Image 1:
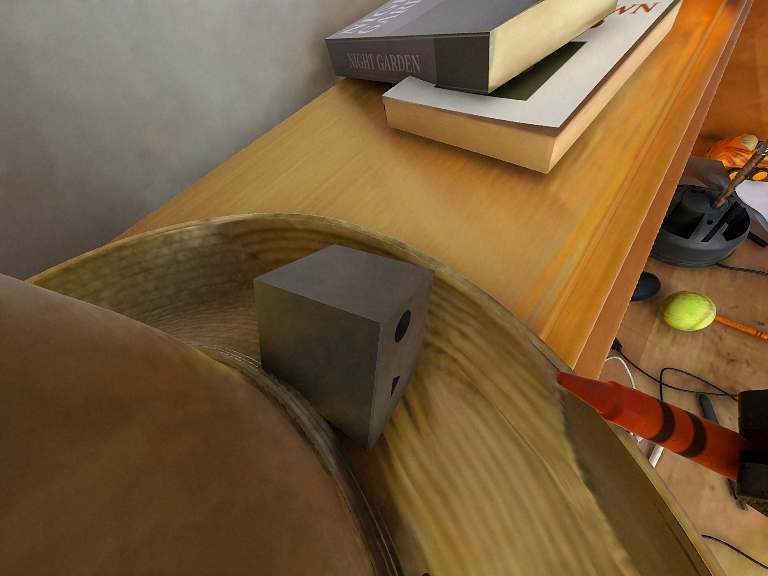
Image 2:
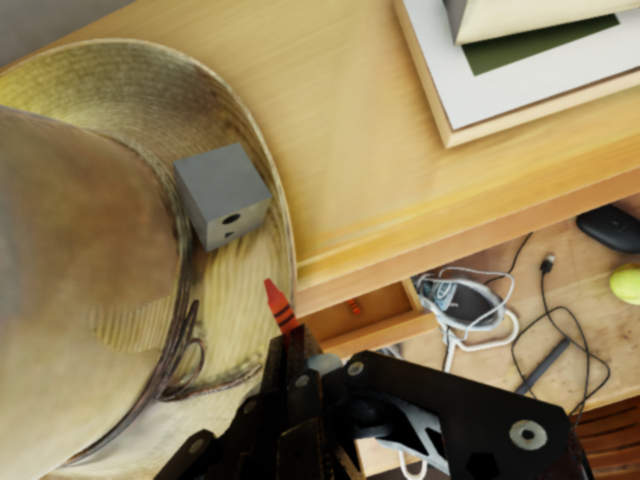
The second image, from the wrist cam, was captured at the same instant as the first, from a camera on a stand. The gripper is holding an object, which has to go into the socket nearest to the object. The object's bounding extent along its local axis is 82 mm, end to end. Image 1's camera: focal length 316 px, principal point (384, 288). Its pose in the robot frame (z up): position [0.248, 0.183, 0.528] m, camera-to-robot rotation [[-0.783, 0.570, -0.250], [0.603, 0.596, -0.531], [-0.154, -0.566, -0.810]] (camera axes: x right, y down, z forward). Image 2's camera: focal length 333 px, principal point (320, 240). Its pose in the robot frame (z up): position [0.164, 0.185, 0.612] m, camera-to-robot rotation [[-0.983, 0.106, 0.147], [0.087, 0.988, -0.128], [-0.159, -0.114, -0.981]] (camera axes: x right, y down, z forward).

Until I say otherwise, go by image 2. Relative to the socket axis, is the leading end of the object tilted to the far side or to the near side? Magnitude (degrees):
5 degrees to the near side
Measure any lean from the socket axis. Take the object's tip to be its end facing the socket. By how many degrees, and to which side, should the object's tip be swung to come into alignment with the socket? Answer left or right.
4 degrees, left
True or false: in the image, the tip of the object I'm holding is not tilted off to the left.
True
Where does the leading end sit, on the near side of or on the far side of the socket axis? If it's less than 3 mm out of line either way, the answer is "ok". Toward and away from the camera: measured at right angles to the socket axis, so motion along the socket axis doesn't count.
ok
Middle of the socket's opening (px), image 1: (403, 326)
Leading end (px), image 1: (557, 376)
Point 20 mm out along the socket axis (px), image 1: (484, 353)
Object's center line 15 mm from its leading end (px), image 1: (640, 413)
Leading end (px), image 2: (266, 278)
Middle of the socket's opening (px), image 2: (231, 219)
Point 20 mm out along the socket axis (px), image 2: (251, 253)
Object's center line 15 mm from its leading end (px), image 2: (280, 307)
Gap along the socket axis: 35 mm
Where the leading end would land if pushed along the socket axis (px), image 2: (231, 218)
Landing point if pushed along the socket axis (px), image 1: (403, 324)
